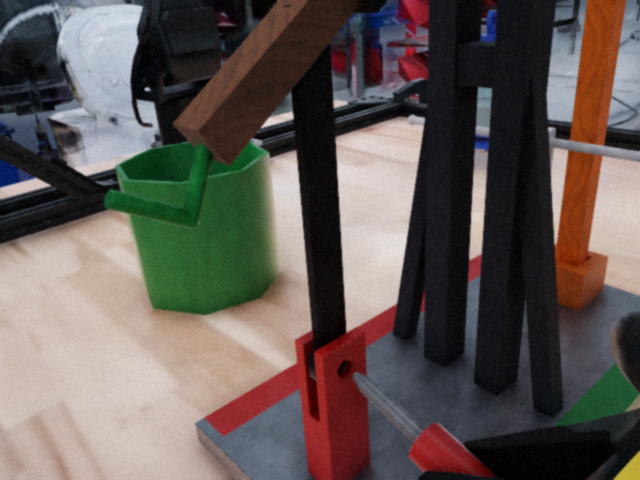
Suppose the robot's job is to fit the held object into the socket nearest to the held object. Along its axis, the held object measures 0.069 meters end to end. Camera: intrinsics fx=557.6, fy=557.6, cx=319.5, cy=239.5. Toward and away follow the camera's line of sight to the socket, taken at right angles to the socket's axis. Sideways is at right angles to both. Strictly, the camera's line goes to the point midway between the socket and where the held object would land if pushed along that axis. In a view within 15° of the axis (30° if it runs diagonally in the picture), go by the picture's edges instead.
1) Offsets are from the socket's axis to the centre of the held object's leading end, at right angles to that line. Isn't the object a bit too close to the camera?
Yes

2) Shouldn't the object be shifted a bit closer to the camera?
No

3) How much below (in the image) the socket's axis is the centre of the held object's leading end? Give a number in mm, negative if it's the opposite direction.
-0.4

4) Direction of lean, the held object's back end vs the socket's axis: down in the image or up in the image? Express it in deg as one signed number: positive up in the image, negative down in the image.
-10

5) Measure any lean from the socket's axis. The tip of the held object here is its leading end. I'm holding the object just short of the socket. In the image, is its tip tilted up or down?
Up

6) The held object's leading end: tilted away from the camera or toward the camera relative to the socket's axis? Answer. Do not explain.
toward

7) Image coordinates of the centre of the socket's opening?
x=346, y=370

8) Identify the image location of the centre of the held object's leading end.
x=354, y=374

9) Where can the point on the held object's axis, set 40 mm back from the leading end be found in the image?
x=439, y=455

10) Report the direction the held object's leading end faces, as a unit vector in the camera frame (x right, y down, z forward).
[-0.65, -0.51, 0.57]

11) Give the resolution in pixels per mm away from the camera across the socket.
1.6

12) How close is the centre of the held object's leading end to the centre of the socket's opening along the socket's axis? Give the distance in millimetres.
8.2 mm

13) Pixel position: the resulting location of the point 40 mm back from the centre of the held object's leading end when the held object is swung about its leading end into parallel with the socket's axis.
x=445, y=431

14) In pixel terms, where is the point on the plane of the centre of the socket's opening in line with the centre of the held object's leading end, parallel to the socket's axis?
x=338, y=364
